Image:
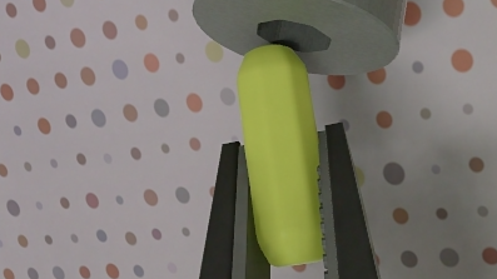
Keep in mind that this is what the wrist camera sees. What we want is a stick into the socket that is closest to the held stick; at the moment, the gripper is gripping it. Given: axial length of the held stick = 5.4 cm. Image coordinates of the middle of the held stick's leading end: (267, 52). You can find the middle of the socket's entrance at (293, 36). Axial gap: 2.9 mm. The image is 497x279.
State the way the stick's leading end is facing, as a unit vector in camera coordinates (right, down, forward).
[-0.13, -0.93, 0.34]

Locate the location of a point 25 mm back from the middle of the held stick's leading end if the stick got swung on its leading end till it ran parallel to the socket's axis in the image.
(246, 143)

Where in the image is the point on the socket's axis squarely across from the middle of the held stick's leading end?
(291, 47)

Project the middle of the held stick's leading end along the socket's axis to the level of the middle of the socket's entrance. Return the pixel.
(270, 42)

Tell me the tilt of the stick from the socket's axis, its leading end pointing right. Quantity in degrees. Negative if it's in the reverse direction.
-20

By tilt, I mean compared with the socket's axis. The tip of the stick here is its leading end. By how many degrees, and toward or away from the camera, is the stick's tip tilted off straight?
2 degrees, away from the camera.

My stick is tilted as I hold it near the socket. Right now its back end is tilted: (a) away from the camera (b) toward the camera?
b

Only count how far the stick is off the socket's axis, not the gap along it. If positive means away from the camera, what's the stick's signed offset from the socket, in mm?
+7.0 mm

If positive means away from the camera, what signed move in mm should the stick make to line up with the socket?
-7.0 mm
